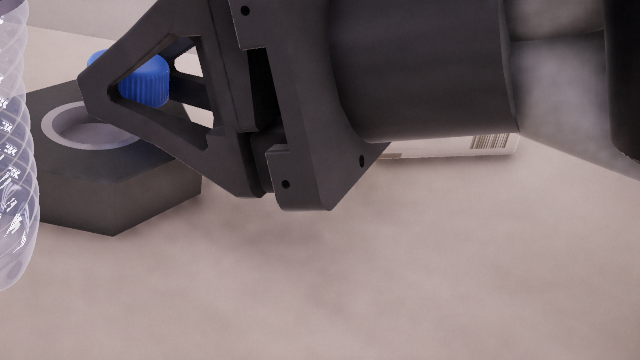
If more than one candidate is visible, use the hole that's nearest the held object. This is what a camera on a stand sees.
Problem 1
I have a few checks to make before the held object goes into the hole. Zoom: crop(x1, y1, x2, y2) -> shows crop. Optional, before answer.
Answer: crop(0, 20, 270, 290)
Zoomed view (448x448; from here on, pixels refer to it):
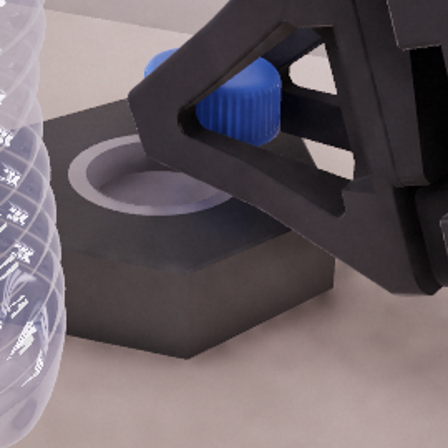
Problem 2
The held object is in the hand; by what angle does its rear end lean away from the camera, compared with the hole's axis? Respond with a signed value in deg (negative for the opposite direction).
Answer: 3
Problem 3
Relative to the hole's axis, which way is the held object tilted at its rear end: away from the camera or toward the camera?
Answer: Away
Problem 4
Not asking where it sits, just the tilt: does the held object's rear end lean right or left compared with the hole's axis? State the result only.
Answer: Right
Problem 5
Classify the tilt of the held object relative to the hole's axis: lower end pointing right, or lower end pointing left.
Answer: Left
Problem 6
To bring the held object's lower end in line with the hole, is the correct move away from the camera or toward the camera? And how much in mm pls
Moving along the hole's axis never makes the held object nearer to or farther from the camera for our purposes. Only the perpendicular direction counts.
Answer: Toward, 4 mm
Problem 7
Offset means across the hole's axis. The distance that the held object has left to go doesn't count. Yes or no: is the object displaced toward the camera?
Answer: No
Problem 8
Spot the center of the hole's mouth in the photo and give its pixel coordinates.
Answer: [159, 172]
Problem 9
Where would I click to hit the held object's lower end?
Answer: [212, 123]
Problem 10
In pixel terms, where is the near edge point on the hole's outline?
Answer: [158, 206]
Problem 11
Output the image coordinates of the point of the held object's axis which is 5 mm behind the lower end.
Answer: [212, 102]
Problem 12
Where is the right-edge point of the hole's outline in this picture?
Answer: [229, 173]
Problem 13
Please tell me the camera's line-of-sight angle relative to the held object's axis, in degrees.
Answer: 67°
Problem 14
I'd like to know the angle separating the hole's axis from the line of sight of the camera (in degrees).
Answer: 61°
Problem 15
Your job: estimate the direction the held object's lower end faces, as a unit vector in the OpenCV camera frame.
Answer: [-0.17, 0.86, 0.48]
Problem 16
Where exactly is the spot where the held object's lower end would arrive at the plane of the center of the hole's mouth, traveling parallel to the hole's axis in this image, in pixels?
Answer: [212, 164]
